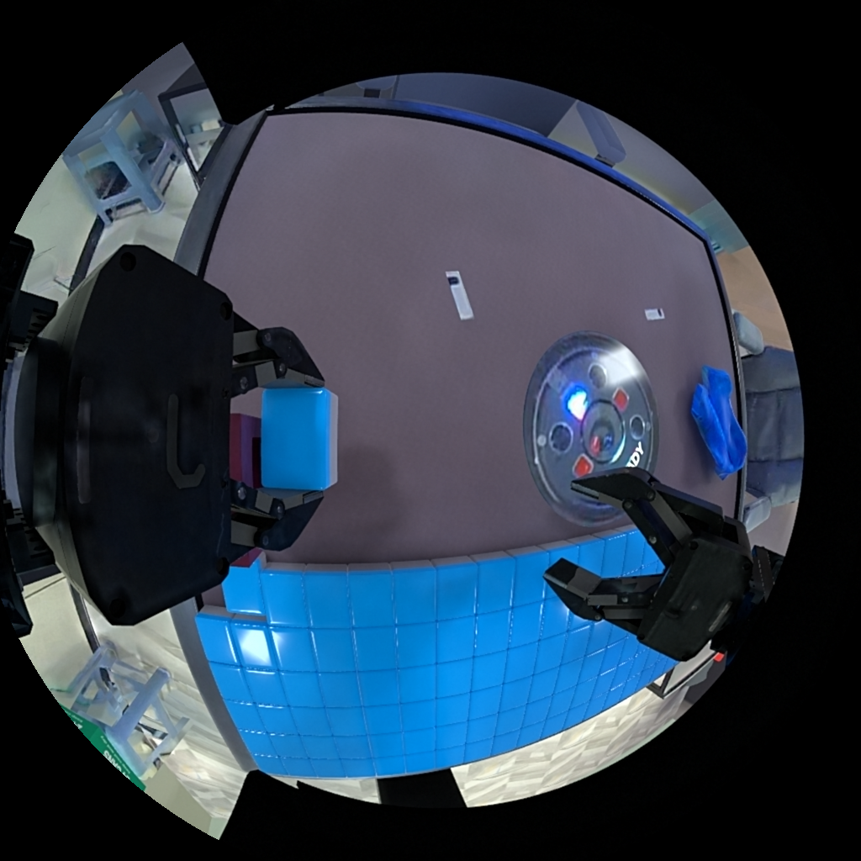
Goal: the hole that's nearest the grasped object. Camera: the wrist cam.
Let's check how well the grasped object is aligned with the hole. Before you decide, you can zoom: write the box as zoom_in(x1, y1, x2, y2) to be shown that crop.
zoom_in(140, 310, 440, 610)
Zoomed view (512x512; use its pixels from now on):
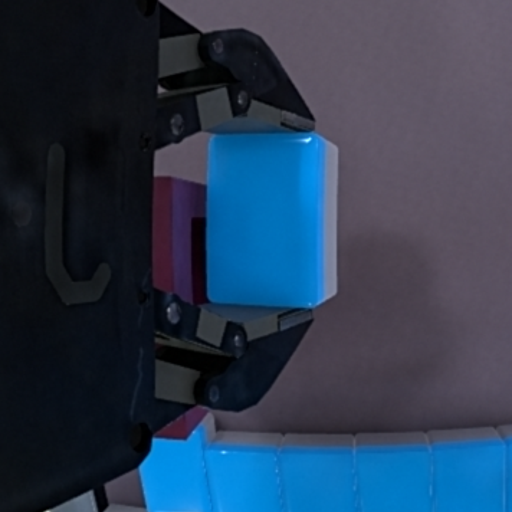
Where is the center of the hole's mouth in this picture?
(205, 297)
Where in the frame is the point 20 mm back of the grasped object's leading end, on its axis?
(278, 219)
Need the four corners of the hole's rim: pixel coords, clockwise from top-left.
(190, 216), (215, 217), (221, 364), (199, 387)
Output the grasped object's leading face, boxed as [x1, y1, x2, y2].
[206, 135, 241, 302]
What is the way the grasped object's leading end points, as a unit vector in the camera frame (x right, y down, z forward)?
[-1.00, -0.01, -0.06]
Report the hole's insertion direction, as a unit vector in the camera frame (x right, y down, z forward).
[-0.97, 0.00, -0.23]
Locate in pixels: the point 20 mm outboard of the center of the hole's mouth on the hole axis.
(262, 298)
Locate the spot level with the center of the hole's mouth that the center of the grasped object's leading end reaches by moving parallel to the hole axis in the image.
(203, 218)
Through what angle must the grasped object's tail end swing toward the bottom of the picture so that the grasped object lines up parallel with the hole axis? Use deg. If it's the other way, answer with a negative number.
-1
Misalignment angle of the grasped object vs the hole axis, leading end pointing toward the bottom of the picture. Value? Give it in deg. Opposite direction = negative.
-1
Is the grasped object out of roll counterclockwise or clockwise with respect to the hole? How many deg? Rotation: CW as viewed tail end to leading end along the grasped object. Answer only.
0 deg
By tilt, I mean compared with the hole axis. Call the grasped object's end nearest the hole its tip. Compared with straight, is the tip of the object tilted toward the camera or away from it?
The tip is tilted 10° away from the camera.
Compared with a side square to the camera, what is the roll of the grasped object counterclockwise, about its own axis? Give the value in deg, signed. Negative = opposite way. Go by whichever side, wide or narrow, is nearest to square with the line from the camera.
0
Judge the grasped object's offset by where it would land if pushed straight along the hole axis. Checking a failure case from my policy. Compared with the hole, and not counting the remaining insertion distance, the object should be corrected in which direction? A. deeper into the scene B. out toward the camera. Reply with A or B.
A
